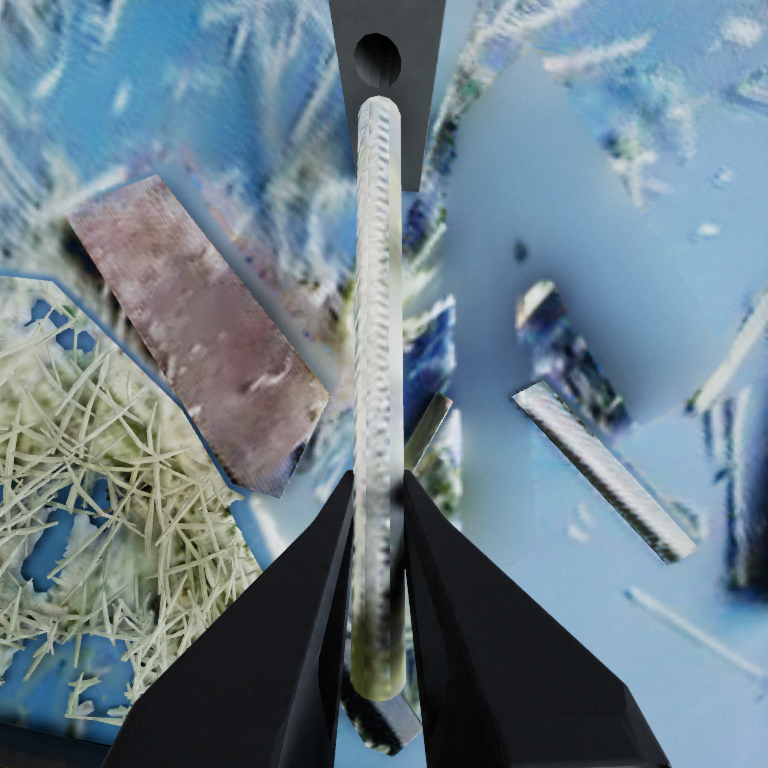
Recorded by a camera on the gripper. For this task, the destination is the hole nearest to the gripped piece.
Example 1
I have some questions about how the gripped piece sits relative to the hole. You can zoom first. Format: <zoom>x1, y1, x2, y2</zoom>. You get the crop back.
<zoom>260, 0, 590, 330</zoom>
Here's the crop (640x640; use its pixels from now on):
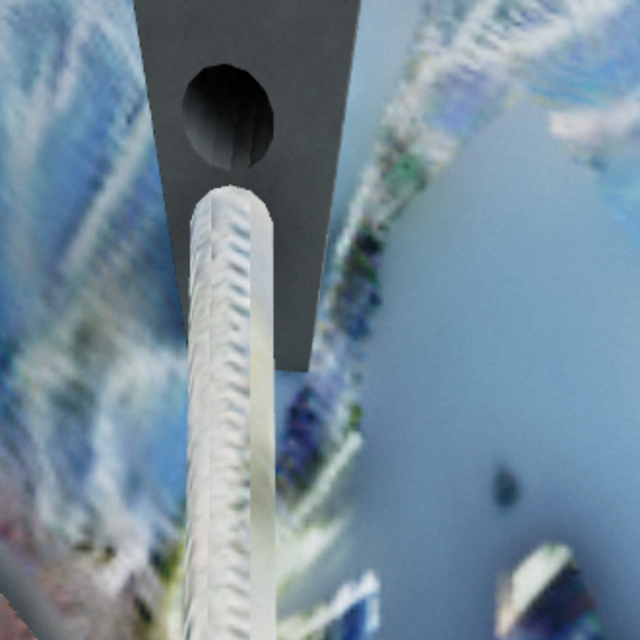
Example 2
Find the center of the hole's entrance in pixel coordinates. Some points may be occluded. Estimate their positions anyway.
[228, 122]
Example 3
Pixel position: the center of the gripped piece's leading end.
[231, 231]
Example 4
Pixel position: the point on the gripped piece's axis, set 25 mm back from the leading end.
[231, 332]
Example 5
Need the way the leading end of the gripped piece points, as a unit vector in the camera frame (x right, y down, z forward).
[0.00, -0.99, 0.14]
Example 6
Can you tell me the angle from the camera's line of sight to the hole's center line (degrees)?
41
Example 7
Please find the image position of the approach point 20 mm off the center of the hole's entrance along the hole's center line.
[216, 215]
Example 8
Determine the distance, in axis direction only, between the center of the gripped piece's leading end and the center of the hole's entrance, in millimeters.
15.3
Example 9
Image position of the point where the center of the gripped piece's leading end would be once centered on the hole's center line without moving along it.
[219, 193]
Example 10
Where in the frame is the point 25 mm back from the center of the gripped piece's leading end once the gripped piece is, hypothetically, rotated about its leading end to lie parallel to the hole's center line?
[218, 341]
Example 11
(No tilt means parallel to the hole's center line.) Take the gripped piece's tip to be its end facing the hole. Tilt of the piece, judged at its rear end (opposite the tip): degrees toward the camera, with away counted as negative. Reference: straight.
7°
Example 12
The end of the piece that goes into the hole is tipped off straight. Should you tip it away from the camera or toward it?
toward
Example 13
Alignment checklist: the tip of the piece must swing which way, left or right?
right
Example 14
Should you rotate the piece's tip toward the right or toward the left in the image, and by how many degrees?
Toward the right, 6°
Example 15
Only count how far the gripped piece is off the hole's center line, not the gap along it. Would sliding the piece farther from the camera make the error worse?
Yes
